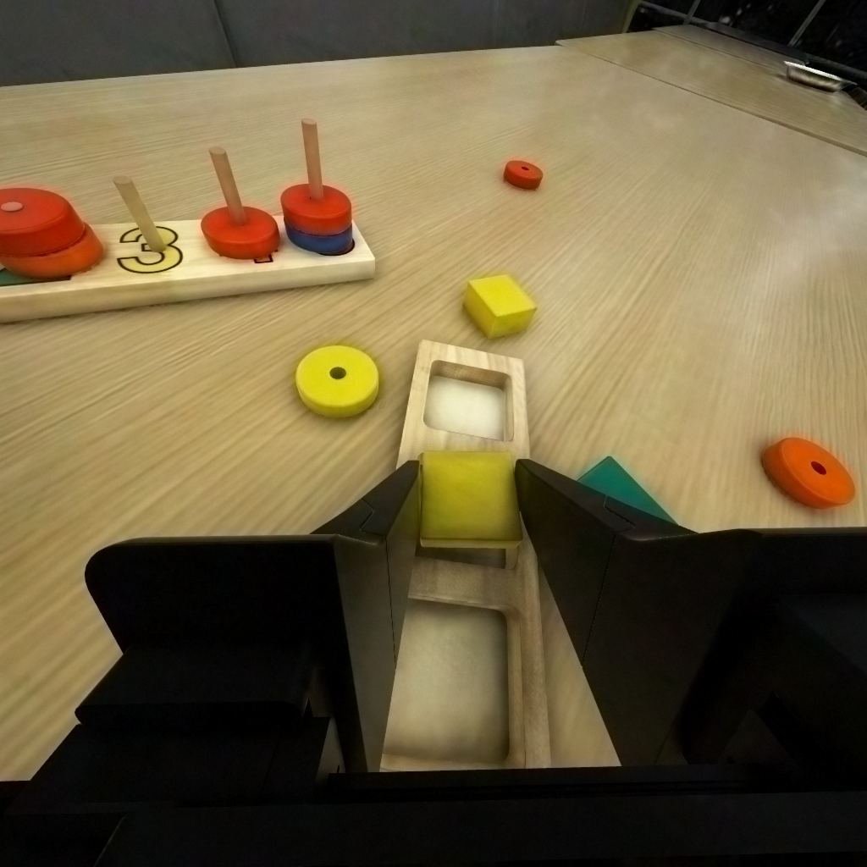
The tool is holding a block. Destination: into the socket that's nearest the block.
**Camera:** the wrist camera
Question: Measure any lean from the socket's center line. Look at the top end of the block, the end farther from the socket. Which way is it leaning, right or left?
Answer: Left

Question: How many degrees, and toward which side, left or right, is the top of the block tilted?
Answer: 9 degrees, left

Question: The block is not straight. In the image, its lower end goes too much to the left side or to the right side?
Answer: right

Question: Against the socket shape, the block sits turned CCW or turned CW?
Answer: CCW

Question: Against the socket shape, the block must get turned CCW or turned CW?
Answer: CW

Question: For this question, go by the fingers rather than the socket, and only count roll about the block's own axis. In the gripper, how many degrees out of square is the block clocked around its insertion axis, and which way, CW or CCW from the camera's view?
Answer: 2° CW

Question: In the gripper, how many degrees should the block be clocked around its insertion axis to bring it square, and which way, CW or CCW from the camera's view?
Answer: 2° CCW

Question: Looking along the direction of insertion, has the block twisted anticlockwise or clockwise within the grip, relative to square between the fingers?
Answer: clockwise
